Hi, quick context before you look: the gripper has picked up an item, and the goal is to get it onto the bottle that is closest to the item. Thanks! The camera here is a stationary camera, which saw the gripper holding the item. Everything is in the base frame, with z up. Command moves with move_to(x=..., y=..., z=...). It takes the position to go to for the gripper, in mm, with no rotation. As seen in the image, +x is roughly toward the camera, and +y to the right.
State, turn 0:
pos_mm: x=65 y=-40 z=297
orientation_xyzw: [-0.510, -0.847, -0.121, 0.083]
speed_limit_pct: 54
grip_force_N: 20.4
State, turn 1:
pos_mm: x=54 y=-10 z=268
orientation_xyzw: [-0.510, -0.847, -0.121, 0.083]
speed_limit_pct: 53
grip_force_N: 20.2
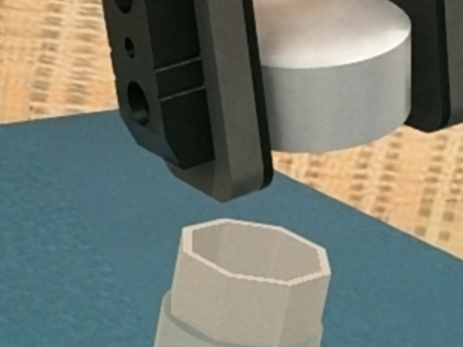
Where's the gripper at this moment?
x=54 y=-10 z=268
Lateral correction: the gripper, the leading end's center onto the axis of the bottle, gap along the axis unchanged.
move_to(x=49, y=-13, z=268)
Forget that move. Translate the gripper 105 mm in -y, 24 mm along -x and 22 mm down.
move_to(x=30, y=-115, z=246)
